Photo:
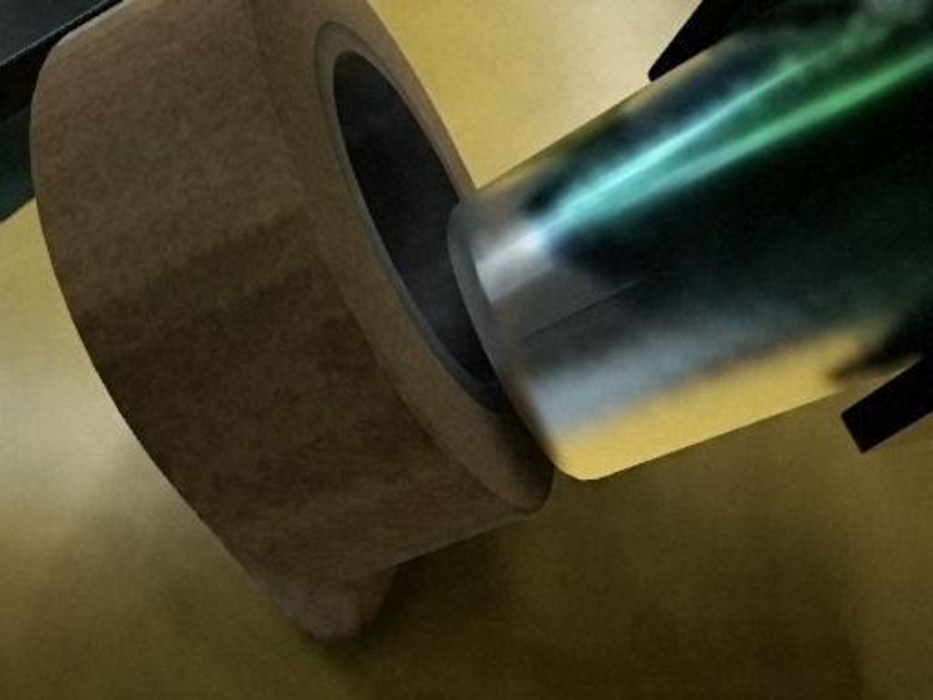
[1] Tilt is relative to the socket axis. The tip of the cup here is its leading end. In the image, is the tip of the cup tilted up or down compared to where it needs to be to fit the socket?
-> down

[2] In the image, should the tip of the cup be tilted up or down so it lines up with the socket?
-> up

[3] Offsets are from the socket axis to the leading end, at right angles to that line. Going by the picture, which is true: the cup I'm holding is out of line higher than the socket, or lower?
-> lower

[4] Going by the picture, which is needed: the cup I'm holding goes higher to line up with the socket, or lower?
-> higher

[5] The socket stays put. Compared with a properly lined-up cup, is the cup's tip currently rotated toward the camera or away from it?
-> The tip is rotated 3° toward the camera.

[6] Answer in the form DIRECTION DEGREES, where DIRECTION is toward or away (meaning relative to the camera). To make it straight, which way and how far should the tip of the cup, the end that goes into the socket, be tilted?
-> away 3

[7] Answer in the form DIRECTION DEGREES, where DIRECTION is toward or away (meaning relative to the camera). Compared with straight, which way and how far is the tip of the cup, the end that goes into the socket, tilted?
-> toward 3

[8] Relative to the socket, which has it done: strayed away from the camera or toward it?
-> away

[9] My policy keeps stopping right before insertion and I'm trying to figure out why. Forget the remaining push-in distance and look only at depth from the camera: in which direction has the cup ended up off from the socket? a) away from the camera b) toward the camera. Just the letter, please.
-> a
